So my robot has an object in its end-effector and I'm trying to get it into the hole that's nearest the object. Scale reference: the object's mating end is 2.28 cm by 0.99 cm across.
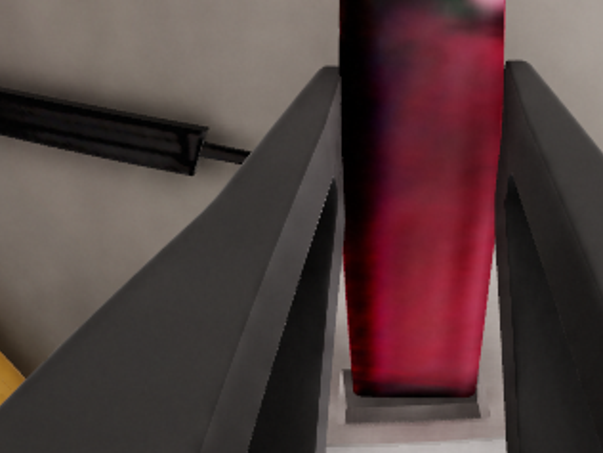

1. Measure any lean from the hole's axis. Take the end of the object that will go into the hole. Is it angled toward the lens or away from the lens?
Away from the lens
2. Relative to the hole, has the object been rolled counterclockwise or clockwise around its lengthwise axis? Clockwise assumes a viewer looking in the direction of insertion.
clockwise
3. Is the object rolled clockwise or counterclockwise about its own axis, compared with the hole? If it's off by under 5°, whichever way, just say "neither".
neither
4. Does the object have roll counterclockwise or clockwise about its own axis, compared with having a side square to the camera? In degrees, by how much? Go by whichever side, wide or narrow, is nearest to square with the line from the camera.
clockwise, 0.5°
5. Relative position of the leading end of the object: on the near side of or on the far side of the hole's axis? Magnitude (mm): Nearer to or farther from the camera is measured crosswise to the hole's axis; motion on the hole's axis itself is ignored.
far side, 0.2 mm
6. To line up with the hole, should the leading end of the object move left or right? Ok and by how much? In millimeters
left, 0.5 mm
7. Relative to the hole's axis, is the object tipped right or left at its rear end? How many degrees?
right, 1.1°
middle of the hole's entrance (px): [412, 393]
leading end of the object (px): [414, 380]
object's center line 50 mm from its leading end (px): [413, 145]
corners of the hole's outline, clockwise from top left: [340, 369], [480, 364], [491, 417], [336, 423]
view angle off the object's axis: 41.3°
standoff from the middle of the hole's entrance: 3.3 mm
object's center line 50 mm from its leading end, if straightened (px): [407, 132]
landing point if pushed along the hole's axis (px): [414, 393]
